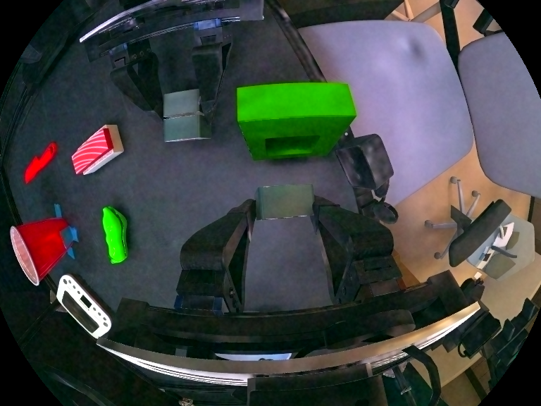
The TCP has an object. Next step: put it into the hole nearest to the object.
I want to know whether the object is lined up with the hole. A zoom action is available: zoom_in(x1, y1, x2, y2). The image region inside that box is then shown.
zoom_in(210, 110, 350, 250)
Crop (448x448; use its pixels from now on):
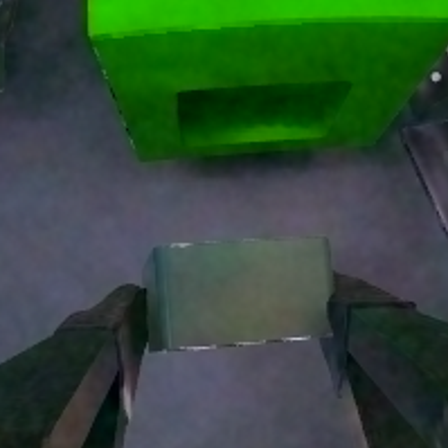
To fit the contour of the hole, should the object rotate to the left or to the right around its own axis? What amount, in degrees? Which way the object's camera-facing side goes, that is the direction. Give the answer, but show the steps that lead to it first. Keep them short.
Across its leading end, its midline runs from (146, 258) to (304, 248)
Matched to the hole, that would run from (146, 261) to (307, 246)
So it's rolled about 11° to the right
Answer: 11° left
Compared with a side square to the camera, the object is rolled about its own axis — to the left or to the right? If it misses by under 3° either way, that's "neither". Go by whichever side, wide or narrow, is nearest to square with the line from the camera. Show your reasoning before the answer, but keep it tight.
Across its leading end, its midline runs from (146, 258) to (304, 248)
Square to the camera, that would run from (146, 261) to (308, 245)
So it's rolled about 13° to the right
Answer: right
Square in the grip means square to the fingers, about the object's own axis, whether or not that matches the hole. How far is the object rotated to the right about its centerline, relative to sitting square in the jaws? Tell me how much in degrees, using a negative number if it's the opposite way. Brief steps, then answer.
Across its leading end, its midline runs from (146, 258) to (304, 248)
Square in the fingers, that would run from (146, 261) to (307, 246)
So it's rolled about 10° to the right
Answer: 10
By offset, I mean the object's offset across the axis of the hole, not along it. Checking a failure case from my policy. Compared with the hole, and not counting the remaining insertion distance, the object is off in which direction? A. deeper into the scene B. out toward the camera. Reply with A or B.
A
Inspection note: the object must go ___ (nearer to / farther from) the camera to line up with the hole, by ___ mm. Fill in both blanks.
Nearer to, 2.5 mm
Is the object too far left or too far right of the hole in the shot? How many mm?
Left, 10.5 mm
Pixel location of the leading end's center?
(227, 253)
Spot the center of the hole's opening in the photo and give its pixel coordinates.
(259, 116)
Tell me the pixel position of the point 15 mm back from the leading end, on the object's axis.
(233, 318)
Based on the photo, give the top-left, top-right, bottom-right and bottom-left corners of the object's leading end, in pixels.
(153, 244), (332, 233), (282, 260), (140, 270)
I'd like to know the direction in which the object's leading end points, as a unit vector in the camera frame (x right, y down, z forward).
[-0.09, -0.99, 0.08]
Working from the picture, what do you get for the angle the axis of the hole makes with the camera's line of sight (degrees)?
70
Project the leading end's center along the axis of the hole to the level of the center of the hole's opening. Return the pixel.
(215, 124)
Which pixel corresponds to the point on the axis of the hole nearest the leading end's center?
(273, 247)
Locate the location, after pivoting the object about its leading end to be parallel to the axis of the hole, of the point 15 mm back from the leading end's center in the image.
(233, 318)
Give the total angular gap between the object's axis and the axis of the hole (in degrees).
1
